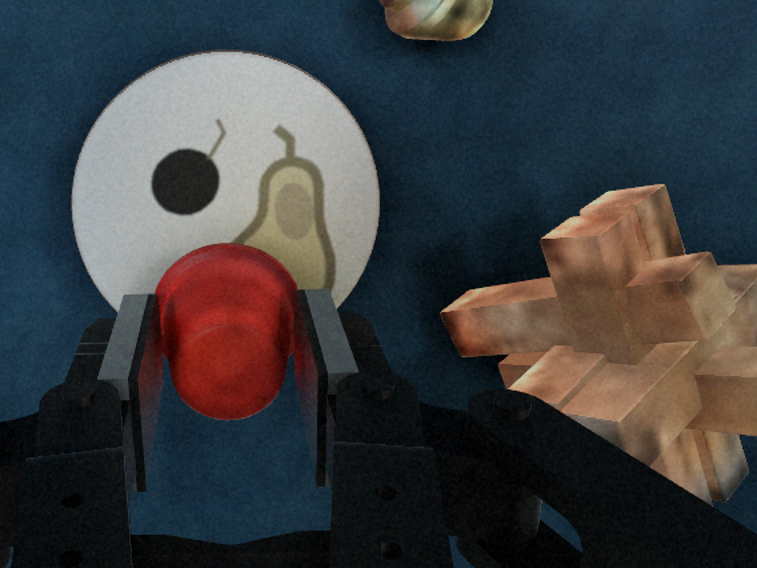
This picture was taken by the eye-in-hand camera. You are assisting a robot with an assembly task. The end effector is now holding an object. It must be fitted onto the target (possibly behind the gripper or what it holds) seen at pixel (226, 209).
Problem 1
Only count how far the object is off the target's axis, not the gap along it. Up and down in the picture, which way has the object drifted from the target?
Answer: Down

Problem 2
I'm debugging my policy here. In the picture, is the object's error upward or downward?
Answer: Downward

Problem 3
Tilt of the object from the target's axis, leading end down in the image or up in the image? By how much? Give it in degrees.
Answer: 9 deg up

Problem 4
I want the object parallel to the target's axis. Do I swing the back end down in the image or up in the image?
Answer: up

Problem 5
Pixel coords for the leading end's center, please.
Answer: [227, 313]

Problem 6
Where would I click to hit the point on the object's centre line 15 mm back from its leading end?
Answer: [227, 345]

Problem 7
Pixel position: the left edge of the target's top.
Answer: [70, 209]

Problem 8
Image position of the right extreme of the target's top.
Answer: [380, 209]

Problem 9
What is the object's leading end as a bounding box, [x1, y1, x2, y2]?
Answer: [151, 242, 303, 380]

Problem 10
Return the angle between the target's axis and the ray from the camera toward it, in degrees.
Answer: 8

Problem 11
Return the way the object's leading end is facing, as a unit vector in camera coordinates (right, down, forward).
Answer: [0.00, -0.34, 0.94]

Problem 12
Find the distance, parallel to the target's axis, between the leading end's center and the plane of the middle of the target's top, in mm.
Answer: Hard to tell when looking along the axis: roughly 1 to 19 mm. A side view would settle it.

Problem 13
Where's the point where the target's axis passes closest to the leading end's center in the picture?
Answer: [227, 216]

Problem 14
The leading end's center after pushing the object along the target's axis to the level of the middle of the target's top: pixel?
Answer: [226, 301]
